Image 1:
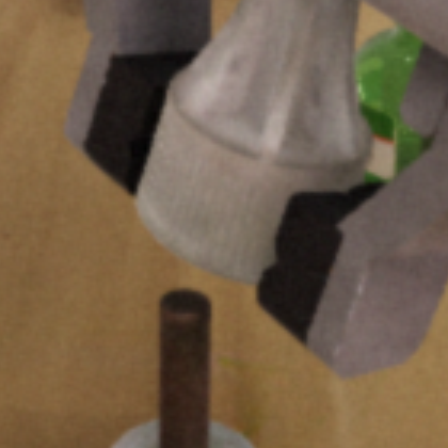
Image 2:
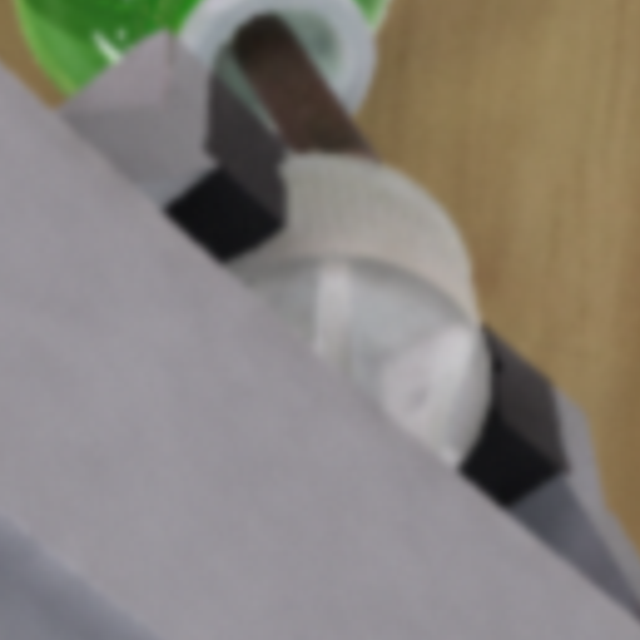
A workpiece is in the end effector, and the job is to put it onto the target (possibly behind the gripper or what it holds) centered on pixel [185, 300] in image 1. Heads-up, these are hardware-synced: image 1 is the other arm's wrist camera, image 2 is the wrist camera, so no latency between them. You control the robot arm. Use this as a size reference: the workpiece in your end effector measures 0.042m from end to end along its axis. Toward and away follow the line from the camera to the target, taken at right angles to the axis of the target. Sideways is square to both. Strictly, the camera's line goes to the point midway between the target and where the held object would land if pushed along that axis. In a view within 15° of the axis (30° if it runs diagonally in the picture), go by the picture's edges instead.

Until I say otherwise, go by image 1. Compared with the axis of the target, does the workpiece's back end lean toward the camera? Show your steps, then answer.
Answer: If it were straight, the workpiece would be seen about 63° from end-on
It's seen about 60° from end-on
Its back end leans 63 - 60 = 3° toward the camera, so its leading end points away from the camera
Answer: Yes

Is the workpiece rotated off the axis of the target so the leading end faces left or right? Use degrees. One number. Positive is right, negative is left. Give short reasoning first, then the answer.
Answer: Leading end at (239, 224)
30 mm back along its center line: (296, 24)
If it were straight, that would be at (243, 12)
The difference has a component of 53.3 px right
At about 7.78 px/mm, that's 53.3 / 7.78 = 6.9 mm
Its back end leans asin(6.9 / 30) = 13° that way, so its leading end points left
Answer: -13

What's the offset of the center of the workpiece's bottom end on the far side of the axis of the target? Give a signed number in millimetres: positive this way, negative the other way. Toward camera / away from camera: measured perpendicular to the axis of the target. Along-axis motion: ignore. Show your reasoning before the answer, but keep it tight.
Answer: Image 1: leading end at (239, 224), target at (185, 300)
Image 2: leading end at (308, 292), target at (354, 188)
Let g be the gap along the axis, d the offset away from image 1's camera, and s the offset to the right in image 1
s ≈ 7.1 mm
In image 1 it looks 9.9 mm out along the axis: 0.87 g + 0.49 d - 0.01 s = 9.9
In image 2 it looks -8.5 mm across the axis (right is positive): -0.47 d - 0.88 s = -8.5
Solving: g = 8.8 mm, d = 4.8 mm
Answer: +4.8
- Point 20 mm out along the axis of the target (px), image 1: (186, 161)
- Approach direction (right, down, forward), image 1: [0.00, 0.97, 0.24]
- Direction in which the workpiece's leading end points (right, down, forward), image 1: [-0.23, 0.93, 0.30]
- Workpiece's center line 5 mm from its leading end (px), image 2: (312, 321)
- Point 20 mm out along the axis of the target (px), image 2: (429, 303)
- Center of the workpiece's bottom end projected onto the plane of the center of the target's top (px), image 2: (280, 241)
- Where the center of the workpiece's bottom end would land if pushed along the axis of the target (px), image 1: (238, 284)

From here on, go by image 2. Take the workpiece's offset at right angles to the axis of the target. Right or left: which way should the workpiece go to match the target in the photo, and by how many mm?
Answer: Right, 8.4 mm
